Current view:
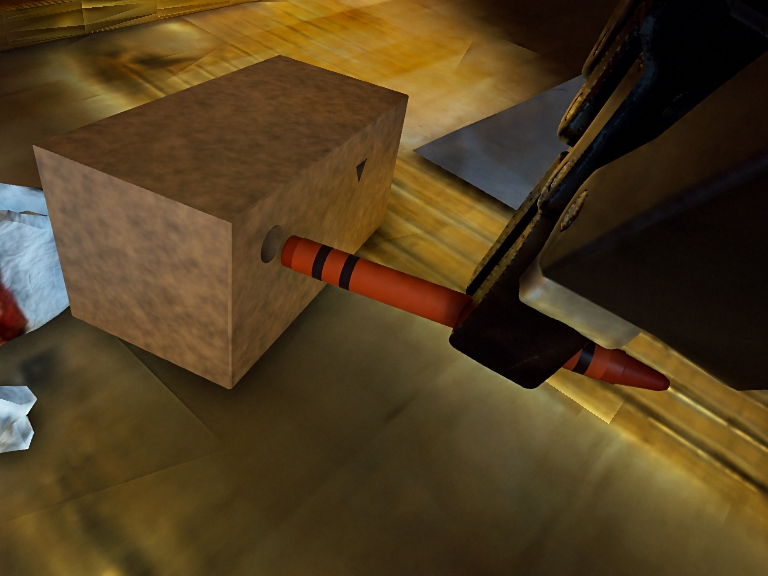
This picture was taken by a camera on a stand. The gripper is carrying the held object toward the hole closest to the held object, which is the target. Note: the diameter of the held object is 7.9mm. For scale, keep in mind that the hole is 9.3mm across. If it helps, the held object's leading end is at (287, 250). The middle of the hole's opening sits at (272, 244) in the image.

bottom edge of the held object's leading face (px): (281, 265)
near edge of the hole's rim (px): (263, 240)
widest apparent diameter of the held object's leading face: 33 px
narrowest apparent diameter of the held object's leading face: 11 px
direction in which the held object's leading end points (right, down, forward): [-0.93, -0.33, 0.14]
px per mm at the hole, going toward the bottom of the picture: 4.4
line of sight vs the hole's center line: 66°
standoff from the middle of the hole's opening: 4 mm
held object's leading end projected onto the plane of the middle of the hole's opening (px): (271, 243)
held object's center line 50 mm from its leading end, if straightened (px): (496, 333)

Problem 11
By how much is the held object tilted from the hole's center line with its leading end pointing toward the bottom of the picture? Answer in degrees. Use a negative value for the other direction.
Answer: 2

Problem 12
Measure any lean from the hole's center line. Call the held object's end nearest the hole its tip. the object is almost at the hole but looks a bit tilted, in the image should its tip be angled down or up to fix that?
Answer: its tip should be angled up.

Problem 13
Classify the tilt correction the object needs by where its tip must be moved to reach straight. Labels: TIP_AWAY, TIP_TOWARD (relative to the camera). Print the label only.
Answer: TIP_AWAY

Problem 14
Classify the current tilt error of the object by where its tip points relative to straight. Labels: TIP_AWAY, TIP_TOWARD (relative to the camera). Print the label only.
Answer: TIP_TOWARD
